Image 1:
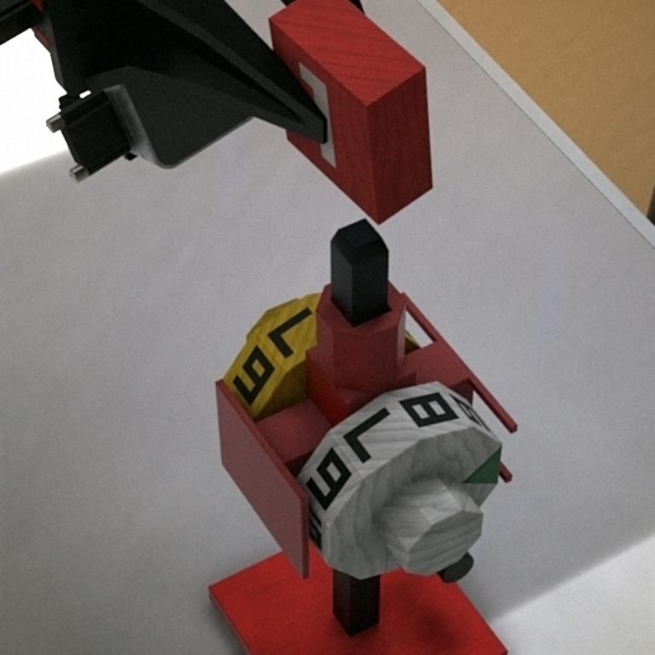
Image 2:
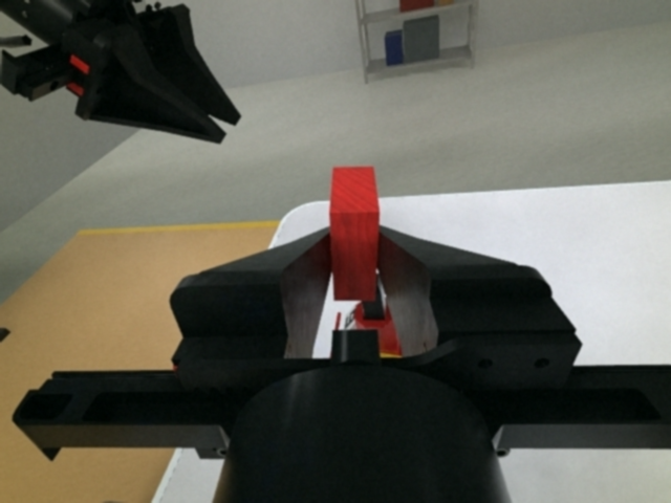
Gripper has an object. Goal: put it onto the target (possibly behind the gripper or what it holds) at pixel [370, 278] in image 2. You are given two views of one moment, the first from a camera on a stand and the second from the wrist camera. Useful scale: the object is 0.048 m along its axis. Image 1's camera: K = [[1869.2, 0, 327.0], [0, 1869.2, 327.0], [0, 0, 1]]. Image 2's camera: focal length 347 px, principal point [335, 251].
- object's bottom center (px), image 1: [359, 163]
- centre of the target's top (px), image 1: [359, 233]
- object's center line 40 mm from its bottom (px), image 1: [348, 63]
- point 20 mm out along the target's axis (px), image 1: [360, 179]
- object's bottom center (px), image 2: [353, 272]
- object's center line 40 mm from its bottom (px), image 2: [353, 203]
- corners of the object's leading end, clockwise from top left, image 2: [336, 248], [370, 248], [375, 301], [333, 301]
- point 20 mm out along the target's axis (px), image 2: [365, 251]
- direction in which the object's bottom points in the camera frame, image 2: [0.03, 0.79, 0.62]
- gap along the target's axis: 15 mm
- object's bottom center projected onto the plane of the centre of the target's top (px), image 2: [358, 292]
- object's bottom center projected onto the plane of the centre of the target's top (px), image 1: [358, 204]

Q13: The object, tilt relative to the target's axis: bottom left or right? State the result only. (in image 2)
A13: left

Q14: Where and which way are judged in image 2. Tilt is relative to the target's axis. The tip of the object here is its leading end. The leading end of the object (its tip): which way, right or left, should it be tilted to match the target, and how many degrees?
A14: Right, 9°

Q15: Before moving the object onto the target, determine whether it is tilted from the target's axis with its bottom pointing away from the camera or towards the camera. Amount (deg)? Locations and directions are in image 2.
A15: towards, 3°

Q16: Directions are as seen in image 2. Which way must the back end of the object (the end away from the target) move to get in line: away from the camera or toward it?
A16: Toward it

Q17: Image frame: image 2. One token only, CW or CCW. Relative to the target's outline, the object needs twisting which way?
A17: CW

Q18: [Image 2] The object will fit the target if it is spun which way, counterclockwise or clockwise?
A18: clockwise

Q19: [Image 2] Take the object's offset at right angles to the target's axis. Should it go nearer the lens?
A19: No

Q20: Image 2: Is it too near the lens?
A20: Yes

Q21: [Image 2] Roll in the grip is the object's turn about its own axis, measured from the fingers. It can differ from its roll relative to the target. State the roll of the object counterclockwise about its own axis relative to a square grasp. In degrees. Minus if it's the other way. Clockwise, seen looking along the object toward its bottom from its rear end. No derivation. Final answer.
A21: 0

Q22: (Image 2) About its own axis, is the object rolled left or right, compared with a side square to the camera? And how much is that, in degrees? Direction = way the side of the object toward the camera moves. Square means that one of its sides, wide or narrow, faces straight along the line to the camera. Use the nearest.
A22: right, 1°
